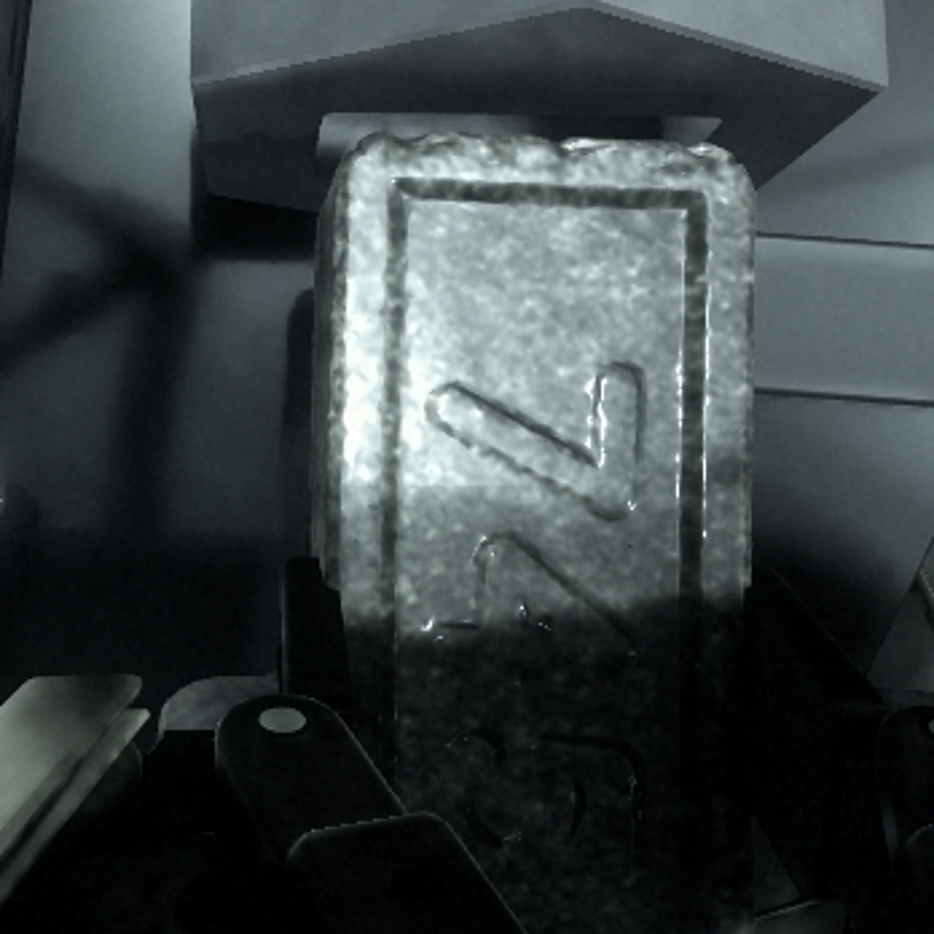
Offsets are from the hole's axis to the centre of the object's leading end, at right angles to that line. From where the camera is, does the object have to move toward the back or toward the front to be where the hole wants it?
back
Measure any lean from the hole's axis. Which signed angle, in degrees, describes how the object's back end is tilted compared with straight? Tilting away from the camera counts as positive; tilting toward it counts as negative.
+2.5°
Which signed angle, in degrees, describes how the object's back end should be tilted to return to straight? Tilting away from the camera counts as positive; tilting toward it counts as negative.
-2.5°
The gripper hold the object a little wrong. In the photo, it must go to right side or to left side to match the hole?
Left side
